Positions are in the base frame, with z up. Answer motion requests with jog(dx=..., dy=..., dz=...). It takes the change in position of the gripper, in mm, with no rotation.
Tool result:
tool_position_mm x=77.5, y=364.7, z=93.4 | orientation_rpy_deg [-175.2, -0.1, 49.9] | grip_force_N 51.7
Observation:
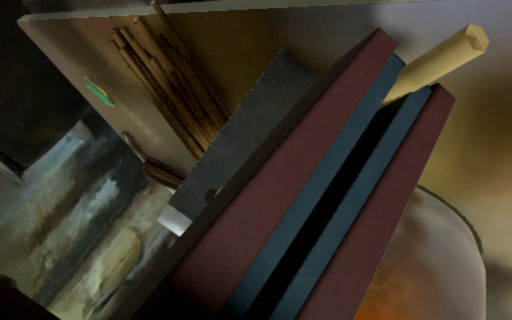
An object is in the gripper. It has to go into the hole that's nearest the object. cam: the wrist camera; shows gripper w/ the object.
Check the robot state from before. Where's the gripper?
x=77.5, y=364.7, z=93.4
